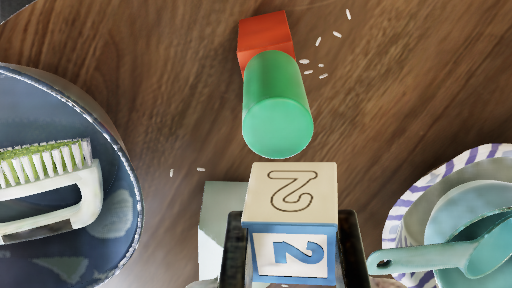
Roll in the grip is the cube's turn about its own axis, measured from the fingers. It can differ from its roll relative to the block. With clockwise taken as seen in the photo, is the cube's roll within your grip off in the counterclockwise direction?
Yes
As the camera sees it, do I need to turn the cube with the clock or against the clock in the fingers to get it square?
with
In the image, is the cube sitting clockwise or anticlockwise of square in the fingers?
anticlockwise
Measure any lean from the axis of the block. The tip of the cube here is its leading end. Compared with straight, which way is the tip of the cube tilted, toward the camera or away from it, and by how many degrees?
Toward the camera, 6.0°
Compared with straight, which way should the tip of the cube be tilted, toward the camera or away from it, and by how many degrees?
Away from the camera, 6.0°
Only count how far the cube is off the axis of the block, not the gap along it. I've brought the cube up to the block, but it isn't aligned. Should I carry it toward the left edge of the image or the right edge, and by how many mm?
The left edge, 4.0 mm
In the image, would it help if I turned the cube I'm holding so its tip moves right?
No
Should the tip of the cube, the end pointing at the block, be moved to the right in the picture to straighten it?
No
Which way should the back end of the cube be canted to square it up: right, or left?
It should be canted right.
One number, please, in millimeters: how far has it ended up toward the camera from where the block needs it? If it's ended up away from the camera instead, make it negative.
-16.8 mm
